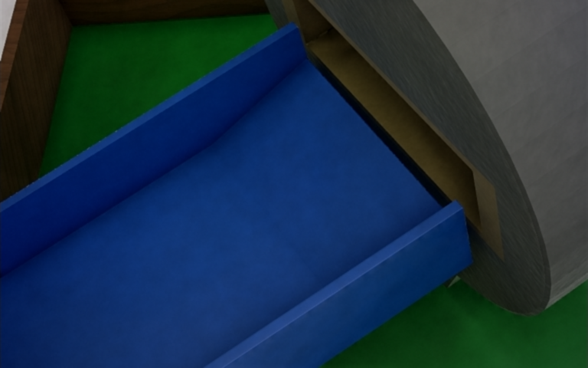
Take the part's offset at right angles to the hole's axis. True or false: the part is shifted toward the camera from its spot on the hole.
False

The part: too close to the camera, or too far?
Too far

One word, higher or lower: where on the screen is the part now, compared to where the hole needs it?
lower

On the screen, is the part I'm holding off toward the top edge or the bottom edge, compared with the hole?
bottom
